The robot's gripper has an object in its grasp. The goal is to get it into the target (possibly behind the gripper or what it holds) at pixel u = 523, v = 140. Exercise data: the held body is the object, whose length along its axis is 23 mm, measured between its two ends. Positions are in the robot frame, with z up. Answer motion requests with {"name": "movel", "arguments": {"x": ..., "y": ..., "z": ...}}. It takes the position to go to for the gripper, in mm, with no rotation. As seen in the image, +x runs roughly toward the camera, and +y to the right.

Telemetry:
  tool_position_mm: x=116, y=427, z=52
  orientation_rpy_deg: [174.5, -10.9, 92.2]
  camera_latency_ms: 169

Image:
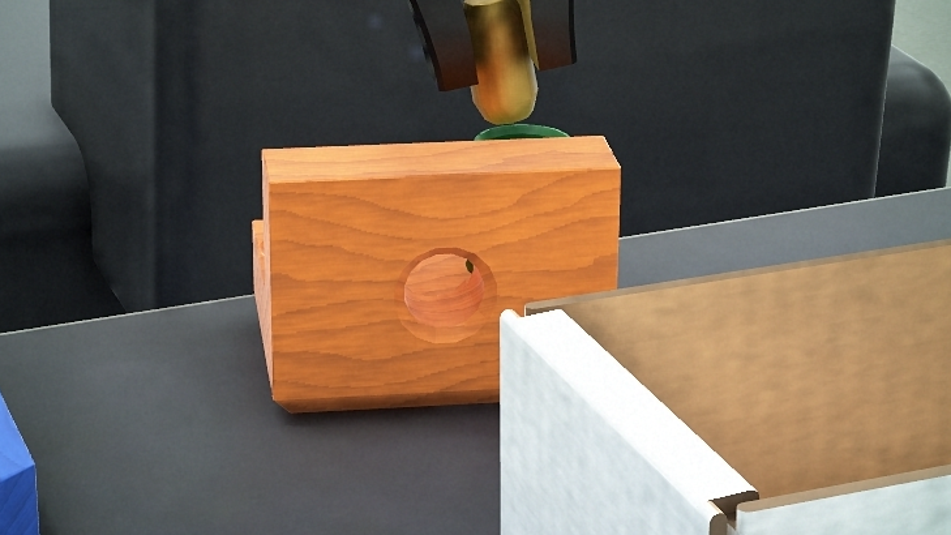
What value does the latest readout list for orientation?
[174.5, -10.9, 92.2]

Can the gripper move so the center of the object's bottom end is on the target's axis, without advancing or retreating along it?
{"name": "movel", "arguments": {"x": 120, "y": 429, "z": 52}}

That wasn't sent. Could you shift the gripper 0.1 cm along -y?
{"name": "movel", "arguments": {"x": 116, "y": 426, "z": 52}}
